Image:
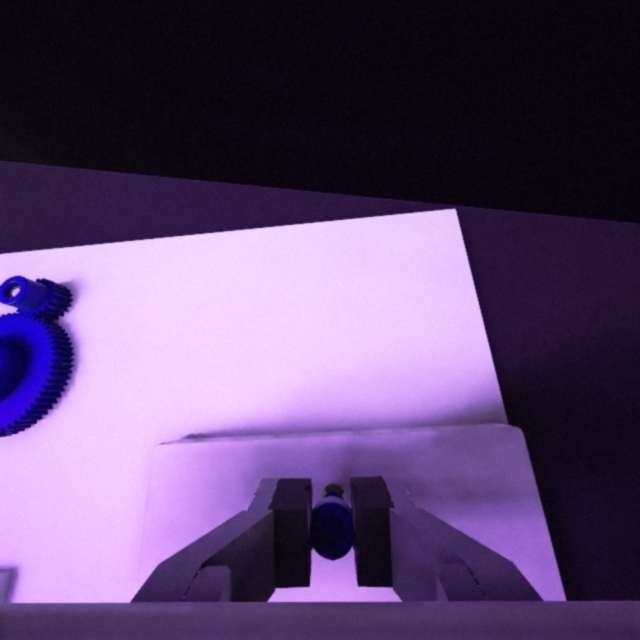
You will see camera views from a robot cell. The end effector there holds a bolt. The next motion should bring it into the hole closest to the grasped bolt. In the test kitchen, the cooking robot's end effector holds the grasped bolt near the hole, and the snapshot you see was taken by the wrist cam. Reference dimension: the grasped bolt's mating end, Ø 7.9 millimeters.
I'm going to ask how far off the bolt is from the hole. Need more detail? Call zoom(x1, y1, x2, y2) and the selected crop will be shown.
zoom(280, 460, 380, 560)
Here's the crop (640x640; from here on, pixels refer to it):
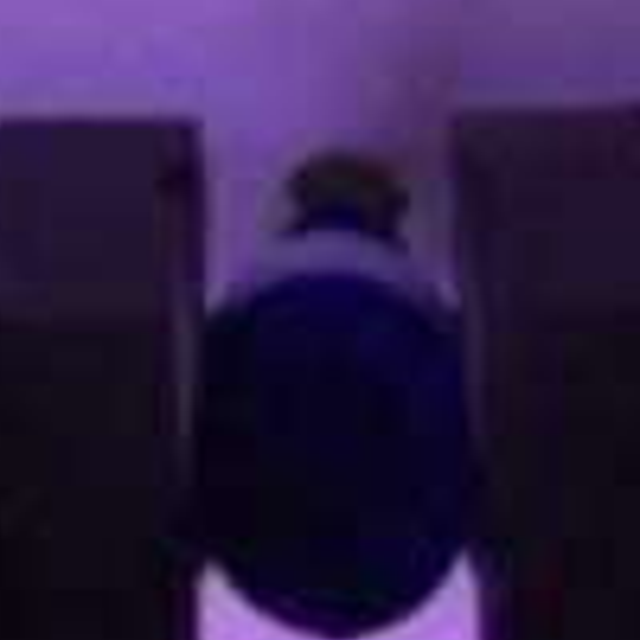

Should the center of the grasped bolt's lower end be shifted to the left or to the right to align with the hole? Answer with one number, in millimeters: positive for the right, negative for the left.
-0.2

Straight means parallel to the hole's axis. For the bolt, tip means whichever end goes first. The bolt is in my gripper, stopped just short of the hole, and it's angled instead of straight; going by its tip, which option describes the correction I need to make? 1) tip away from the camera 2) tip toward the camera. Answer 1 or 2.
2

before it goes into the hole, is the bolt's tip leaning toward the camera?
no

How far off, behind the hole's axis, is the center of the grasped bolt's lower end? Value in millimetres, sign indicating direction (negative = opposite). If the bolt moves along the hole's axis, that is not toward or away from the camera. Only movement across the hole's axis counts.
+0.2

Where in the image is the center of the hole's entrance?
(344, 236)

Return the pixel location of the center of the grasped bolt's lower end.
(343, 281)

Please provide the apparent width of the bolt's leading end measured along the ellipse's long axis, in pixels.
171 px

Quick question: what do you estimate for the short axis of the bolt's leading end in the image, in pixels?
142 px

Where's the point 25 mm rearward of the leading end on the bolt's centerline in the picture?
(333, 427)

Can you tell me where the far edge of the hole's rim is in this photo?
(336, 322)

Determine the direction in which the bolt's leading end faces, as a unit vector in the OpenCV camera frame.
[0.07, 0.39, 0.92]

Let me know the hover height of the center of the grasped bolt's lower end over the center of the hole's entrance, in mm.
6.3 mm

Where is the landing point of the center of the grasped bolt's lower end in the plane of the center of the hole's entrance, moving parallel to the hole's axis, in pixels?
(346, 241)

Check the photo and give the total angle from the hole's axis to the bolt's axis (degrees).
6°
